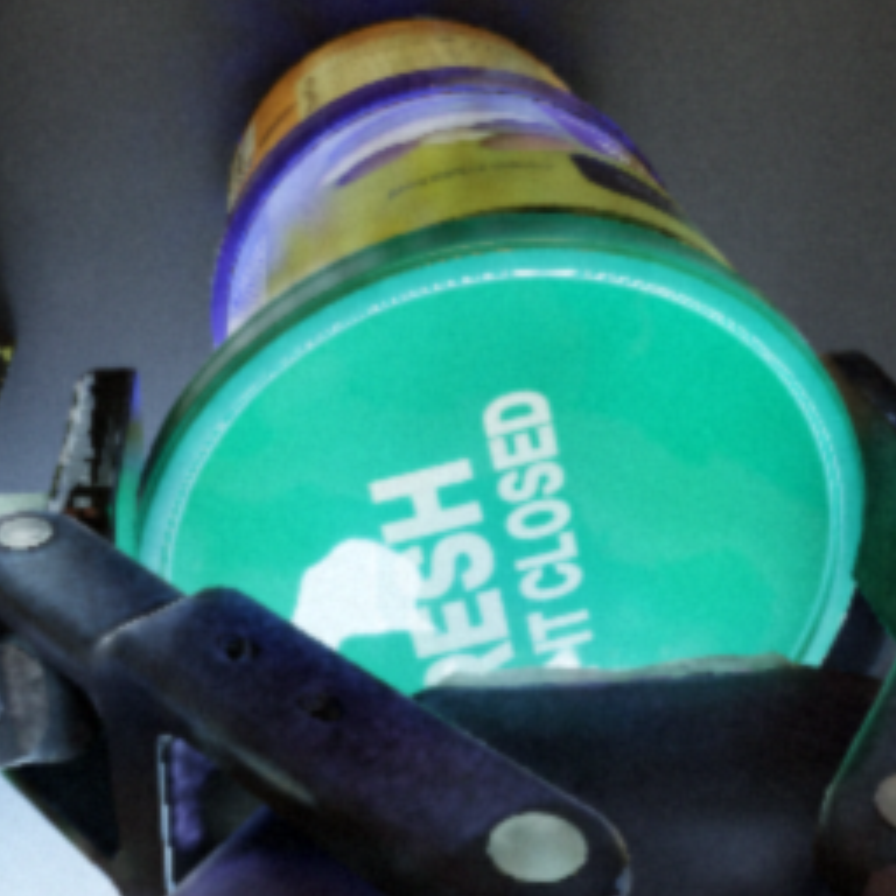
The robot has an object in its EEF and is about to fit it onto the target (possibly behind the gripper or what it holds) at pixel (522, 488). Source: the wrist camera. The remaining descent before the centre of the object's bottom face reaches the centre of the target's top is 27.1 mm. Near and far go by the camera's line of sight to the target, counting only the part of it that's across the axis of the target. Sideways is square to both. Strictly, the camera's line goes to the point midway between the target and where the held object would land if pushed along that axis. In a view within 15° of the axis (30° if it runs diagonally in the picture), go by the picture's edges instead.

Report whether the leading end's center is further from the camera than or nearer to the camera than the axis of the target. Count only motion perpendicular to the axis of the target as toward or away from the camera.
Nearer
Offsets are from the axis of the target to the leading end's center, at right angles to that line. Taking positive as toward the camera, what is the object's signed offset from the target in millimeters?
+7.9 mm
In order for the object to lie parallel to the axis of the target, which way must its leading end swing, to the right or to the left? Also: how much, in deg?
0°
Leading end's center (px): [503, 565]
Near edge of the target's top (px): [437, 220]
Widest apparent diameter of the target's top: 589 px
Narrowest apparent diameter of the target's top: 498 px
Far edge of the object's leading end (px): [577, 808]
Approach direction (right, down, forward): [0.01, -0.43, 0.90]
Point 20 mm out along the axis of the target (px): [549, 569]
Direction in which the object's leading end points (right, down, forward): [0.00, -0.43, 0.90]
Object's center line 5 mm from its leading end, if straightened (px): [509, 590]
